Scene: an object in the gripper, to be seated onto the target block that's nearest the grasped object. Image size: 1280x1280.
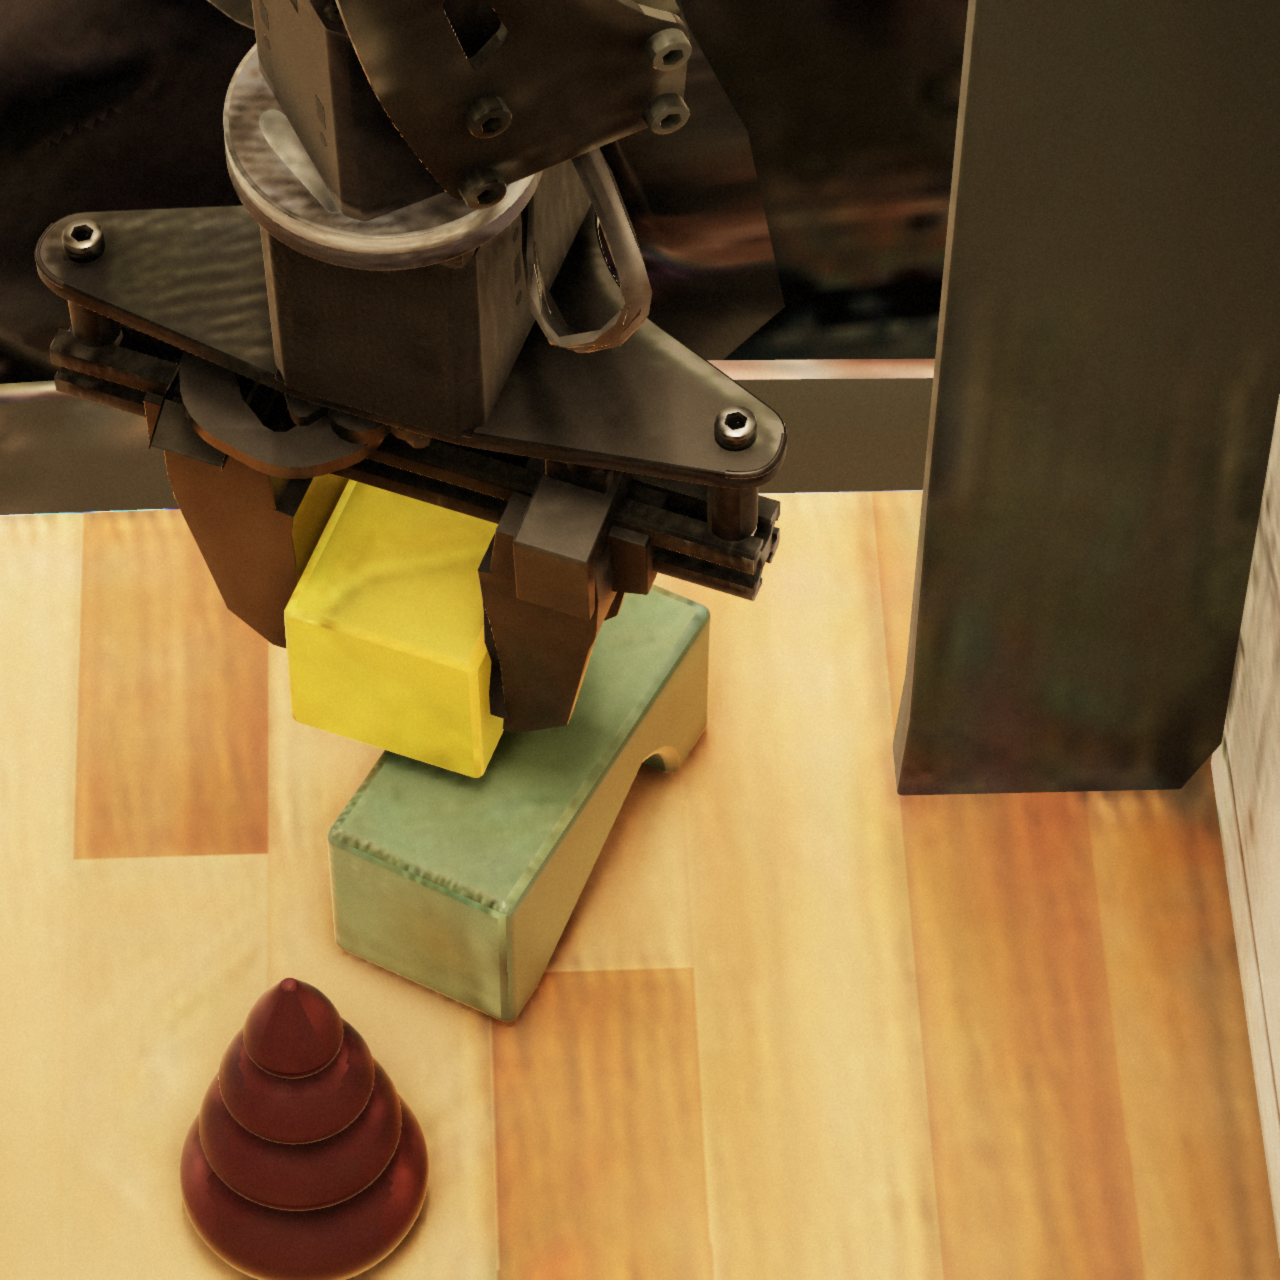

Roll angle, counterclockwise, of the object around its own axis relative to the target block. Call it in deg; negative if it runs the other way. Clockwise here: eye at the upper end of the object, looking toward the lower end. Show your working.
Across its lower end, its midline runs from [329, 641] to [519, 700]
Matched to the target block, that would run from [335, 631] to [514, 710]
So it's rolled about 7° counterclockwise
Answer: 7
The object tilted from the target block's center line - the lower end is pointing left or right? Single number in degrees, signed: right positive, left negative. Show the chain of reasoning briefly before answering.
Lower end at [424, 670]
20 mm back along its center line: [417, 591]
If it were straight, that would be at [420, 582]
The difference has a component of 3.1 px left
At about 7.25 px/mm, that's 3.1 / 7.25 = 0.4 mm
Its upper end leans asin(0.4 / 20) = 1° that way, so its lower end points right
Answer: 1
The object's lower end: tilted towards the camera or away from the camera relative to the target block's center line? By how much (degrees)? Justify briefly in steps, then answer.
If it were straight, the object would be seen about 38° from end-on
It's seen about 33° from end-on
Its upper end leans 38 - 33 = 5° towards the camera, so its lower end points away from the camera
Answer: Away, 5°
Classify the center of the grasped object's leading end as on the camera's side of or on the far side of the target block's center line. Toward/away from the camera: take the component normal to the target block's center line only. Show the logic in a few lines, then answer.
Lower end at [424, 670], target block at [521, 716]
Gap along the axis ≈ 4.8 mm
Pushed straight on, it lands at [425, 691]
Its miss has a component of 28.4 px away from the camera
Scale that way ≈ 5.63 px/mm
Offset = 28.4 / 5.63 = 5.0 mm
Answer: Far side
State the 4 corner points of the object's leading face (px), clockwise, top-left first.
[368, 561], [557, 619], [481, 783], [289, 722]
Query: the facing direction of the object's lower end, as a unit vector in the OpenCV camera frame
[0.01, 0.55, 0.83]
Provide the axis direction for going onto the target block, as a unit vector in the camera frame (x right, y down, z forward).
[-0.01, 0.61, 0.79]
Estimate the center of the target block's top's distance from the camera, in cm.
73.1 cm
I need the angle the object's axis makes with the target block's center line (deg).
4°
